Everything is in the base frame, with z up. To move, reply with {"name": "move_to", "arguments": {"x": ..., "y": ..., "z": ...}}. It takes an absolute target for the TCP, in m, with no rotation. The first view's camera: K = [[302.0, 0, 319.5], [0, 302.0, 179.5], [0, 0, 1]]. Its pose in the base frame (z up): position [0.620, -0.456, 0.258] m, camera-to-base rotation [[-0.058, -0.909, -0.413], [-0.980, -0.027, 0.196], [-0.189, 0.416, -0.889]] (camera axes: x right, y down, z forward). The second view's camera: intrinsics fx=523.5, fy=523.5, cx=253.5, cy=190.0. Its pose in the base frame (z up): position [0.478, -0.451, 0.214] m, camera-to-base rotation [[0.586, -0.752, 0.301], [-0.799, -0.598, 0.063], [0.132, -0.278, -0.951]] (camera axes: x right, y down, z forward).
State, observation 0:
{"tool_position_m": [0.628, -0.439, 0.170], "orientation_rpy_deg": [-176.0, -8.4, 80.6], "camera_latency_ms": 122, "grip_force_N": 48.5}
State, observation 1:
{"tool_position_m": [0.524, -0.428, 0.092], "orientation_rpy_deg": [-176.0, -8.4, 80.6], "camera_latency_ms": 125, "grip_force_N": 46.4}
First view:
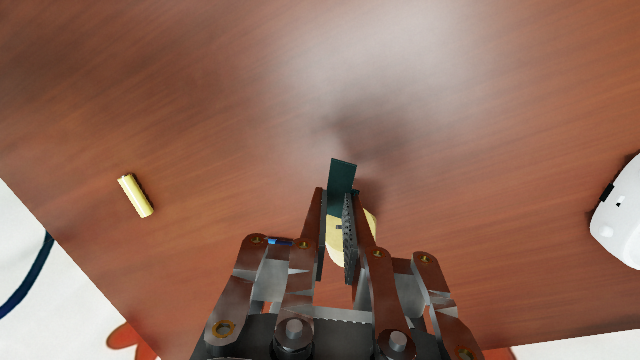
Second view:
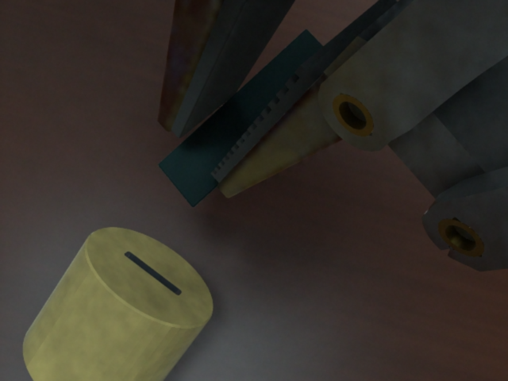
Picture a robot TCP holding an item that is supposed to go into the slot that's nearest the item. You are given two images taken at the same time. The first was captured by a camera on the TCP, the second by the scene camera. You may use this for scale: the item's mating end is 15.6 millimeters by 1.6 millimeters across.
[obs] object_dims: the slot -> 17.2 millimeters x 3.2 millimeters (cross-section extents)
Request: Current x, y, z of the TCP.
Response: [0.524, -0.428, 0.092]

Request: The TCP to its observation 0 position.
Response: {"name": "move_to", "arguments": {"x": 0.628, "y": -0.439, "z": 0.170}}

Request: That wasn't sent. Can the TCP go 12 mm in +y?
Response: {"name": "move_to", "arguments": {"x": 0.524, "y": -0.416, "z": 0.092}}
